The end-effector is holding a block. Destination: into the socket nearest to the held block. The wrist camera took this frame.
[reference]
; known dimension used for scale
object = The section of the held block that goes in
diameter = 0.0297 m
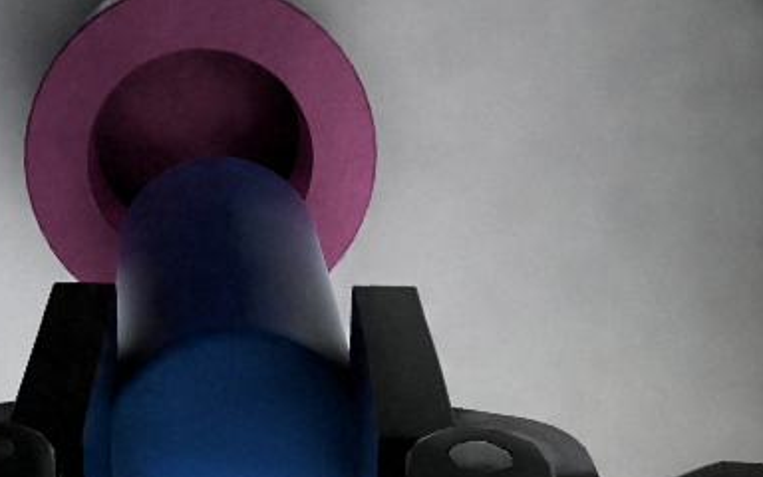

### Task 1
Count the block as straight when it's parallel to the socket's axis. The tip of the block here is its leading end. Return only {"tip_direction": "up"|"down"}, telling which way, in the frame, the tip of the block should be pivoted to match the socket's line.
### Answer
{"tip_direction": "down"}

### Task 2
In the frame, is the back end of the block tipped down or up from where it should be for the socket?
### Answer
down

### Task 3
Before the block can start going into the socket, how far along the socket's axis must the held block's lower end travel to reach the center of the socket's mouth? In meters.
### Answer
Unclear from nearly end-on: probably 0.0000 to 0.0150 m. A look from the side would settle it.
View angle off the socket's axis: 10°

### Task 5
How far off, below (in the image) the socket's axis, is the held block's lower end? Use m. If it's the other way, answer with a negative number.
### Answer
0.0124
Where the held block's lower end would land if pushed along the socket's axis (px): (216, 243)
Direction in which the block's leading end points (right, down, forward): [0.03, -0.41, 0.91]
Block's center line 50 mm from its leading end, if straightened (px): (231, 348)
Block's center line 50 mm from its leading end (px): (227, 405)
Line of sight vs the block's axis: 21°
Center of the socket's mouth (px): (199, 161)

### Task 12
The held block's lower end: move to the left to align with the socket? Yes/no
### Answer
Yes

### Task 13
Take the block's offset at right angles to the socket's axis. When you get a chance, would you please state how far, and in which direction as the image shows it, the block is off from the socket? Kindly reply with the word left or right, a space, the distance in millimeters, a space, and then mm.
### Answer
right 2.7 mm
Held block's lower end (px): (217, 247)
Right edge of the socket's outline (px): (313, 162)
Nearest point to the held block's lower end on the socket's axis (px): (200, 165)
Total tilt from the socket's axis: 8°
